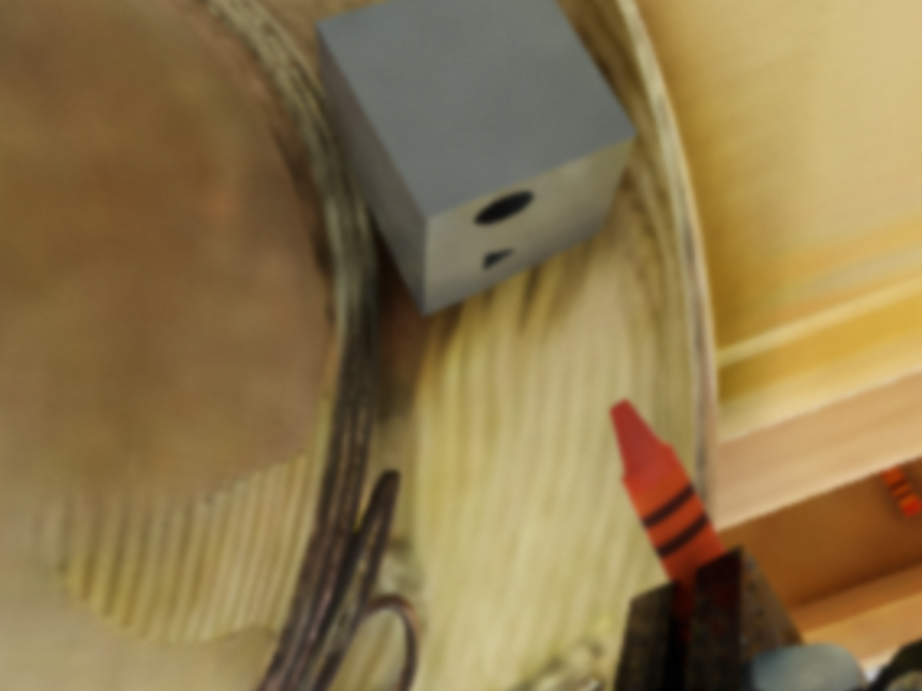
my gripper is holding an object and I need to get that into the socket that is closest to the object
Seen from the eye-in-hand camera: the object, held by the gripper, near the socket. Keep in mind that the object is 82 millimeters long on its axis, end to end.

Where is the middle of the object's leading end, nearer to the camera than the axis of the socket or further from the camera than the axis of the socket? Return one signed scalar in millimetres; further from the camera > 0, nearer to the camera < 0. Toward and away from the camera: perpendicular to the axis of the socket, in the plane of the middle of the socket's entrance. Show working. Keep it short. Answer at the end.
Leading end at (617, 401), socket at (504, 208)
Gap along the axis ≈ 34.8 mm
Pushed straight in, it lands at (503, 207)
Its miss has a component of 1.7 px nearer to the camera
Scale that way ≈ 2.41 px/mm
Offset = 1.7 / 2.41 = 0.7 mm
So: -0.7
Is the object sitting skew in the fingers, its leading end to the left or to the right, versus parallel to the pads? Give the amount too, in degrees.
0 degrees
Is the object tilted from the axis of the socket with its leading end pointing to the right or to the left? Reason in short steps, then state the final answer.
Leading end at (617, 401)
20 mm back along its center line: (678, 525)
If it were straight, that would be at (686, 520)
The difference has a component of 9.9 px to the left
At about 7.11 px/mm, that's 9.9 / 7.11 = 1.4 mm
Its rear end leans asin(1.4 / 20) = 4° that way, so its leading end points to the right
So: right
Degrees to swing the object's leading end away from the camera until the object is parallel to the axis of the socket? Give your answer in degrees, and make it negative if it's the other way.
5
